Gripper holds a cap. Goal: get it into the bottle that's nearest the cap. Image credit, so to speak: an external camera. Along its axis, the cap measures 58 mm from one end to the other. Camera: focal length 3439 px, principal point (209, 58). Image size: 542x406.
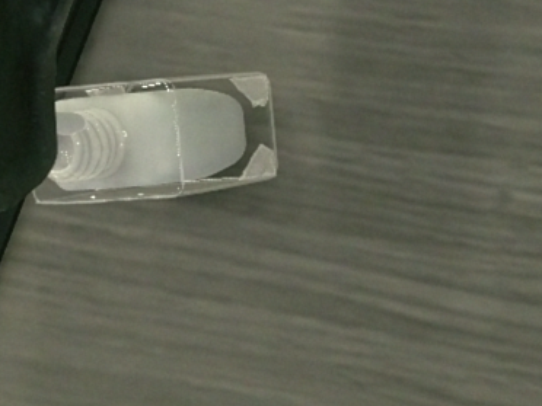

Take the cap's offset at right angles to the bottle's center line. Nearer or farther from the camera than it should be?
nearer
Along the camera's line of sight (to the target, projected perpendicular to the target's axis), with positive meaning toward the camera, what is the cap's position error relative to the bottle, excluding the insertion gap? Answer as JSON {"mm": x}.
{"mm": 6}
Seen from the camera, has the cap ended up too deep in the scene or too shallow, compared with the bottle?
Too shallow
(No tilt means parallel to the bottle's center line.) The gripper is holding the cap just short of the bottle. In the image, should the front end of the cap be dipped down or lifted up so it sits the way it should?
up
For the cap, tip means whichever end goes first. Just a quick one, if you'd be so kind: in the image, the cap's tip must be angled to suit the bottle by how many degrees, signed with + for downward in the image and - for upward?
-6°
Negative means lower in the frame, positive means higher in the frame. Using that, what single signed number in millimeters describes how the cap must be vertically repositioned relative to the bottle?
-3 mm
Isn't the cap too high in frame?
Yes
